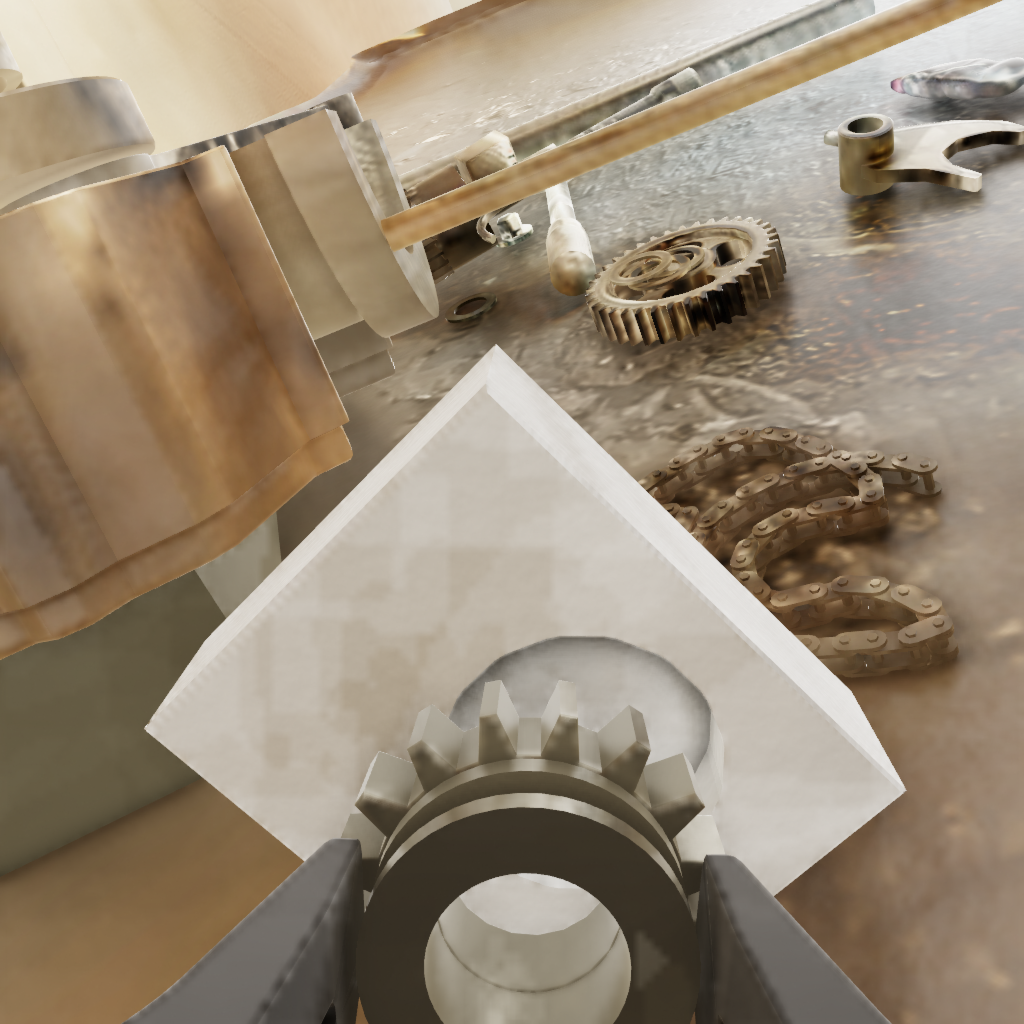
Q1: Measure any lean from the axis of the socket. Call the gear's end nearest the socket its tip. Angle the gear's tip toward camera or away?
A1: toward
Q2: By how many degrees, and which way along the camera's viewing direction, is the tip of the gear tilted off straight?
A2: 8° away from the camera
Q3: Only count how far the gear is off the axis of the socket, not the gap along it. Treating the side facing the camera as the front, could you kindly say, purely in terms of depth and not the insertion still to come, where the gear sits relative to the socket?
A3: In front of it
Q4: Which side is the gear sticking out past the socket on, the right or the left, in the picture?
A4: left
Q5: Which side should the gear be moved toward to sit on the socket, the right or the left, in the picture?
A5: right
